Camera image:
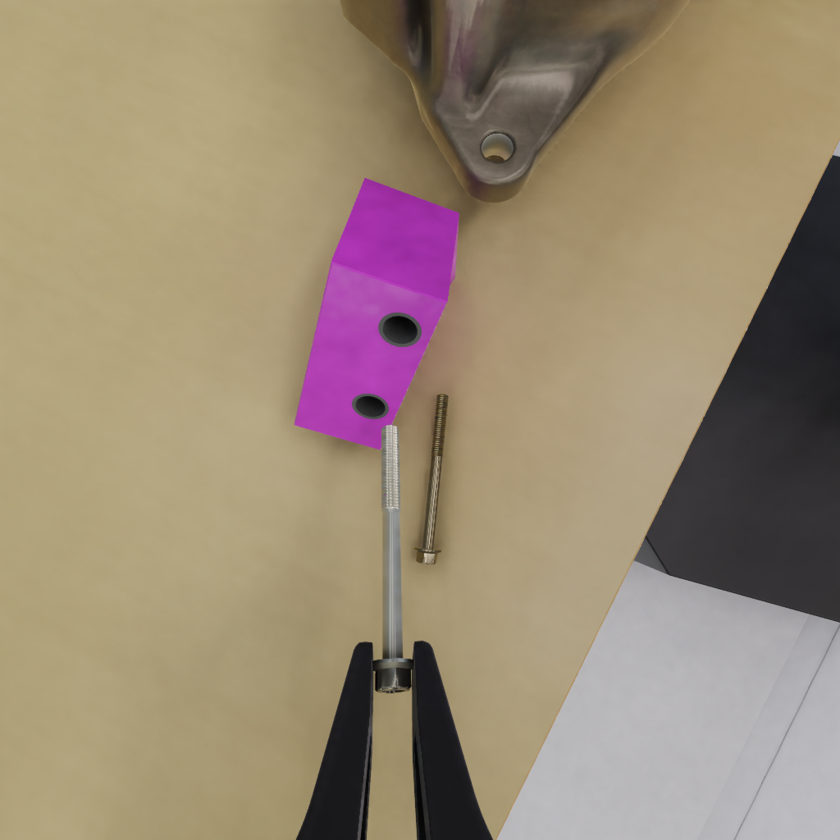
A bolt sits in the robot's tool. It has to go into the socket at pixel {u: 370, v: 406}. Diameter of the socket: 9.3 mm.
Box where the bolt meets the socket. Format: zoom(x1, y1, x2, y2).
zoom(300, 340, 570, 610)
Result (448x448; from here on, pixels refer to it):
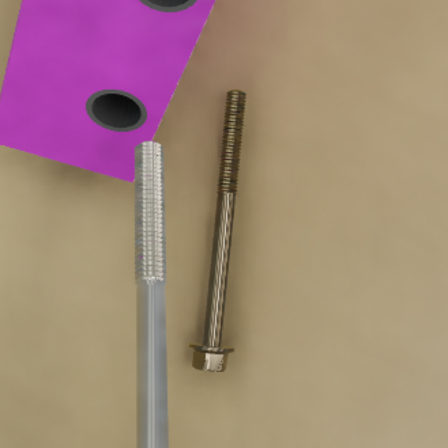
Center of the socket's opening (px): (116, 111)
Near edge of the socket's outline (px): (119, 94)
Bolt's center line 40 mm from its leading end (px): (151, 389)
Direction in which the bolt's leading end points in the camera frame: [-0.04, -0.83, 0.55]
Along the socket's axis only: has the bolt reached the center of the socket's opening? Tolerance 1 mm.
No
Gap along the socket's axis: 17.6 mm
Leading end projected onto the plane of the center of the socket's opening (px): (164, 70)
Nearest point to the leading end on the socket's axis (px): (98, 185)
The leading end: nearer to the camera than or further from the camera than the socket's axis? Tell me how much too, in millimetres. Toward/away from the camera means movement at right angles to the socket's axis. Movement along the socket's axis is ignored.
Nearer, 13.2 mm
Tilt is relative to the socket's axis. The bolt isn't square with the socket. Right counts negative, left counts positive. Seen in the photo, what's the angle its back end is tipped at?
-10°
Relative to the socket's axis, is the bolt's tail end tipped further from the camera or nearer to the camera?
Further
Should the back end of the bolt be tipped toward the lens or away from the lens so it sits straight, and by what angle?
Toward the lens, 6°
